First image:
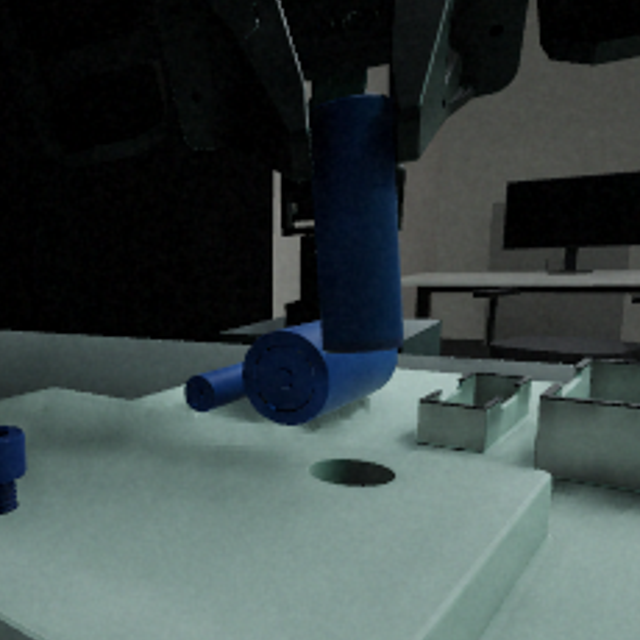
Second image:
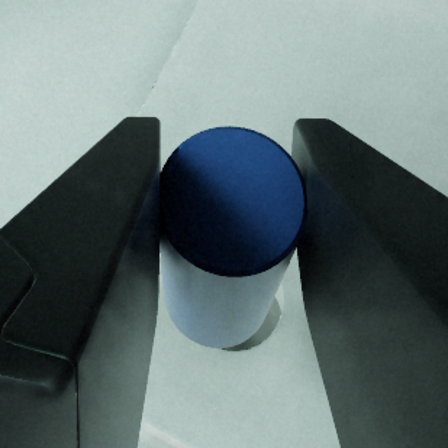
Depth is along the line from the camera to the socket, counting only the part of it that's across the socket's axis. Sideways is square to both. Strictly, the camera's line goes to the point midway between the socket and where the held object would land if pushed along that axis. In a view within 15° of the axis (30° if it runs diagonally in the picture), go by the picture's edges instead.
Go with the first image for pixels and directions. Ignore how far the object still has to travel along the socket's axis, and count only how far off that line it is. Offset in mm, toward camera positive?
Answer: -5.6 mm
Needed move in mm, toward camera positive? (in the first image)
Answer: 5.6 mm
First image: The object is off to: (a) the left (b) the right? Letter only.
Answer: b
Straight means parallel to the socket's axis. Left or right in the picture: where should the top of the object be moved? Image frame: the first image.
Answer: Right
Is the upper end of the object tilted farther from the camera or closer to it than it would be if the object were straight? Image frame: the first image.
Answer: farther
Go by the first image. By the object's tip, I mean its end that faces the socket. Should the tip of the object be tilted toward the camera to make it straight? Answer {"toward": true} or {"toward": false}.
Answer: {"toward": false}
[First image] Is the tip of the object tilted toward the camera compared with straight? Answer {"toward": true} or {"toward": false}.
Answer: {"toward": true}
